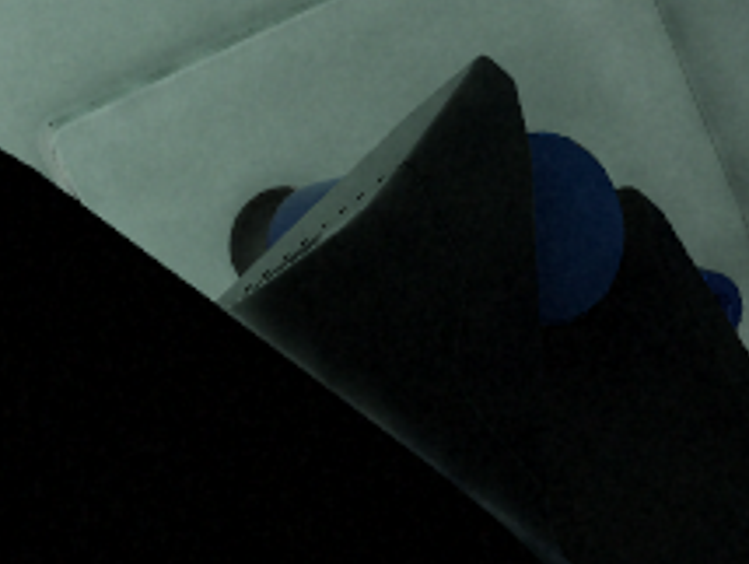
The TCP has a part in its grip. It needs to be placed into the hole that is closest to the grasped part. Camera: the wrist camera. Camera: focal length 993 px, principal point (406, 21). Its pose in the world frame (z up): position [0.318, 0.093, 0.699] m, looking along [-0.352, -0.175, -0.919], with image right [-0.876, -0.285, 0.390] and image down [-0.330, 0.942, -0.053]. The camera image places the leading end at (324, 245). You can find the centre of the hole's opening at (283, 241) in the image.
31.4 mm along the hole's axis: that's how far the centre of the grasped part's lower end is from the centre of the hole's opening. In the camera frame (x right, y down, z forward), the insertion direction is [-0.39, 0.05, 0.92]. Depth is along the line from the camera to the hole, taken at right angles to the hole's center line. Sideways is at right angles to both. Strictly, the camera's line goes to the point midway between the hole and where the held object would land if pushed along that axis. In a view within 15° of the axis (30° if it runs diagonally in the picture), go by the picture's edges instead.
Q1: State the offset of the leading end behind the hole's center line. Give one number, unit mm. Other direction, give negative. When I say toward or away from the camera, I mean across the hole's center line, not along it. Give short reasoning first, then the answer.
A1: Leading end at (324, 245), hole at (283, 241)
Gap along the axis ≈ 31.4 mm
Pushed straight in, it lands at (260, 214)
Its miss has a component of 33.6 px toward the viewer
Scale that way ≈ 6.17 px/mm
Offset = 33.6 / 6.17 = 5.4 mm
=> -5.4

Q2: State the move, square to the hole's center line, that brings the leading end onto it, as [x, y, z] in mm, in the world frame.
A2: [-5.0, 3.1, 0.0]

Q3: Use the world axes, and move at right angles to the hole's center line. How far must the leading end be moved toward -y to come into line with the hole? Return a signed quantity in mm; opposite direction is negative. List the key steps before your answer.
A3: Move toward the bottom of the picture ≈ 2.1 mm, along [0.19, 0.98, 0.00]
Move away from the viewer ≈ 5.4 mm, along [-0.98, 0.19, 0.00]
y: 2.1 × 0.98 + 5.4 × 0.19 = 3.1 mm
=> -3.1

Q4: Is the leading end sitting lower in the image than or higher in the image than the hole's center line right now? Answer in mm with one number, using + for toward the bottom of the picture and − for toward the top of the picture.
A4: -2.1

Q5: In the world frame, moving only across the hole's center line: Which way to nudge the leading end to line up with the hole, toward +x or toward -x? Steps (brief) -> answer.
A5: Move toward the bottom of the picture ≈ 2.1 mm, along [0.19, 0.98, 0.00]
Move away from the viewer ≈ 5.4 mm, along [-0.98, 0.19, 0.00]
x: 2.1 × 0.19 + 5.4 × -0.98 = -4.9 mm
=> -x

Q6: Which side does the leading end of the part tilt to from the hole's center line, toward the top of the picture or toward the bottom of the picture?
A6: Down

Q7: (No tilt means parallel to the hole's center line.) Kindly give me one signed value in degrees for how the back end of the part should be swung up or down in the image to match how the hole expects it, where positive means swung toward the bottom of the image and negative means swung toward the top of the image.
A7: +11°

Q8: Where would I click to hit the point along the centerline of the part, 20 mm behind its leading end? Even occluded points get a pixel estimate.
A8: (395, 239)

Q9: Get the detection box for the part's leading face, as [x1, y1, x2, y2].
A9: [264, 182, 381, 311]

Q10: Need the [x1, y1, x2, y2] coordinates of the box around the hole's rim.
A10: [230, 187, 335, 296]

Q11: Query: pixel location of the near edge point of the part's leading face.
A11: (270, 217)

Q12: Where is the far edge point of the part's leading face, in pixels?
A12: (376, 272)

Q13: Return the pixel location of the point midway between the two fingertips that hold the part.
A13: (515, 155)

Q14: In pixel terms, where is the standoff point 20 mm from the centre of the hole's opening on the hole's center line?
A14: (324, 263)

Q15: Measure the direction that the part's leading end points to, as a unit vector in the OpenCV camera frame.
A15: [-0.45, 0.23, 0.86]

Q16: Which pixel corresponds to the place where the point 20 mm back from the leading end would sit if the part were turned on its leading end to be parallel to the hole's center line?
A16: (383, 274)
